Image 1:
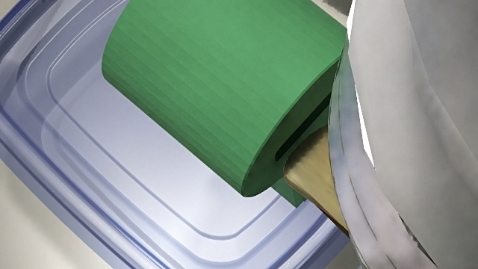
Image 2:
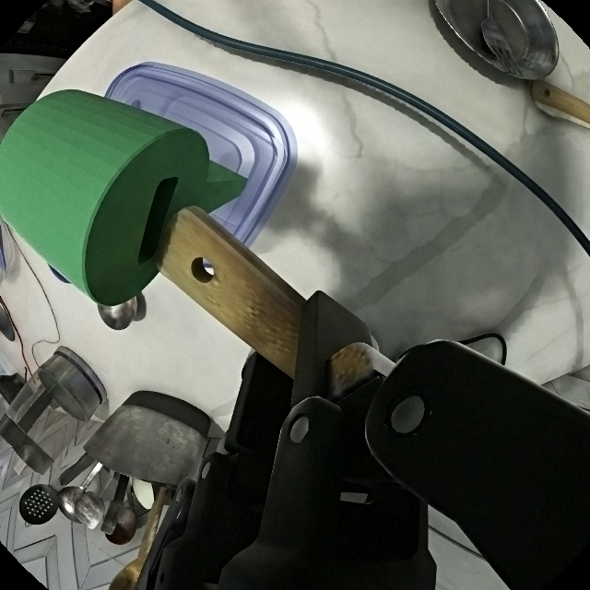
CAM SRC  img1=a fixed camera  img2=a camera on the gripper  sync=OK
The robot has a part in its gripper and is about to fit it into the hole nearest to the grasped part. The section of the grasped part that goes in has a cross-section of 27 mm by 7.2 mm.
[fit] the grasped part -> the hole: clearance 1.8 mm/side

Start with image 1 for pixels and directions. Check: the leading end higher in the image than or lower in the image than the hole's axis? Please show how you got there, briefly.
Leading end at [305, 140], hole at [307, 122]
Gap along the axis ≈ 2.3 mm
Pushed straight in, it lands at [299, 136]
Its miss has a component of 15.3 px down in the image
Scale that way ≈ 3.22 px/mm
Offset = 15.3 / 3.22 = 4.8 mm
=> lower
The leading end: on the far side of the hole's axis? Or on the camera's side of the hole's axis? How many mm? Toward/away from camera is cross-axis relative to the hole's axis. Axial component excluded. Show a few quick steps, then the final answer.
Image 1: leading end at [305, 140], hole at [307, 122]
Image 2: leading end at [166, 231], hole at [155, 222]
Let g be the gap along the axis, d the offset away from image 1's camera, and s the offset downward in image 1
s ≈ 4.7 mm
In image 1 it looks 3.0 mm out along the axis: 0.98 g + 0.21 d = 3.0
In image 2 it looks 0.7 mm across the axis (down is positive): -0.7 d + 0.71 s = 0.7
Solving: g = 2.3 mm, d = 3.8 mm
=> far side, 3.8 mm
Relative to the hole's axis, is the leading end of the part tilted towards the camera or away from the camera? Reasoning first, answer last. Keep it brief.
Leading end at [305, 140]
10 mm back along its center line: [326, 162]
If it were straight, that would be at [329, 160]
The difference has a component of 0.8 px towards the camera
At about 0.58 px/mm, that's 0.8 / 0.58 = 1.4 mm
Its rear end leans asin(1.4 / 10) = 8° that way, so its leading end points away from the camera
=> away
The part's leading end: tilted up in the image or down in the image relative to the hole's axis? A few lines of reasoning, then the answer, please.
Leading end at [305, 140]
10 mm back along its center line: [326, 162]
If it were straight, that would be at [329, 160]
The difference has a component of 3.0 px down in the image
At about 3.23 px/mm, that's 3.0 / 3.23 = 0.9 mm
Its rear end leans asin(0.9 / 10) = 5° that way, so its leading end points up in the image
=> up
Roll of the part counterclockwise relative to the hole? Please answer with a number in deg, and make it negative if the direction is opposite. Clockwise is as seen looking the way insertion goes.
0
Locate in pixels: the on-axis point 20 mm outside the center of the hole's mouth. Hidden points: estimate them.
[357, 163]
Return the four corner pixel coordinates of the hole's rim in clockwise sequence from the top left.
[340, 81], [339, 93], [275, 163], [274, 153]
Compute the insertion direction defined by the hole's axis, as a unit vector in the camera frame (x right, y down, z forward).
[-0.75, -0.62, 0.24]
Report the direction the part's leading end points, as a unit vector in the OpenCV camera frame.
[-0.64, -0.66, 0.38]
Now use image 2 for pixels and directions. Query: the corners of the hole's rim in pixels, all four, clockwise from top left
[159, 179], [179, 175], [154, 256], [136, 268]
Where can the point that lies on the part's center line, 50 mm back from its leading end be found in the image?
[282, 329]
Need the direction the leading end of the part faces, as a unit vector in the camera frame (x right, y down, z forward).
[-0.77, -0.64, -0.08]
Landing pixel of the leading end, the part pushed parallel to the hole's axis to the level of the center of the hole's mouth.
[161, 228]
